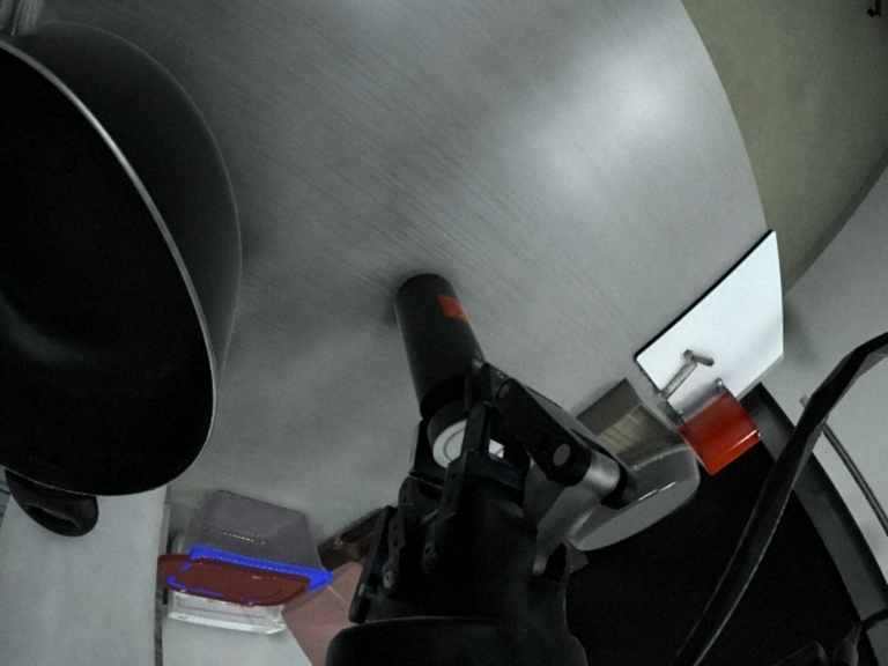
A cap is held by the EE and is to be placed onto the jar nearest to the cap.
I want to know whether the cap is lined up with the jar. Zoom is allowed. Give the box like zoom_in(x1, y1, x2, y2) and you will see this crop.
zoom_in(390, 350, 530, 490)
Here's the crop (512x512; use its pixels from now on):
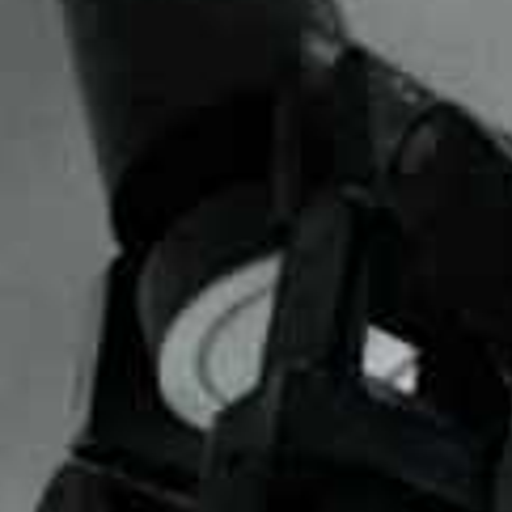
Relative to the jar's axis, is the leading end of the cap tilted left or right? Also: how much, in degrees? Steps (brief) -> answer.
Leading end at (290, 272)
10 mm back along its center line: (309, 329)
If it were straight, that would be at (311, 332)
The difference has a component of 0.1 px left
At about 7.82 px/mm, that's 0.1 / 7.82 = 0.0 mm
Its tail end leans asin(0.0 / 10) = 0° that way
Final answer: 0°
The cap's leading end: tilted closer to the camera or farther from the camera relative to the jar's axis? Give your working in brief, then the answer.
Leading end at (290, 272)
10 mm back along its center line: (309, 329)
If it were straight, that would be at (311, 332)
The difference has a component of 3.1 px closer to the camera
At about 3.98 px/mm, that's 3.1 / 3.98 = 0.8 mm
Its tail end leans asin(0.8 / 10) = 5° that way, so its leading end points farther from the camera
Final answer: farther
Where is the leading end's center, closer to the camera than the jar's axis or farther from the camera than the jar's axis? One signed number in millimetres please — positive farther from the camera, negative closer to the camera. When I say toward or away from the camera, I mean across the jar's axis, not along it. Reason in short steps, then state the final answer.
Leading end at (290, 272), jar at (259, 193)
Gap along the axis ≈ 9.7 mm
Pushed straight on, it lands at (271, 216)
Its miss has a component of 25.5 px farther from the camera
Scale that way ≈ 4.37 px/mm
Offset = 25.5 / 4.37 = 5.8 mm
Final answer: 5.8
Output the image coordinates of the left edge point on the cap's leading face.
(144, 319)
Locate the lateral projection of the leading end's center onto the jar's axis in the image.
(278, 249)
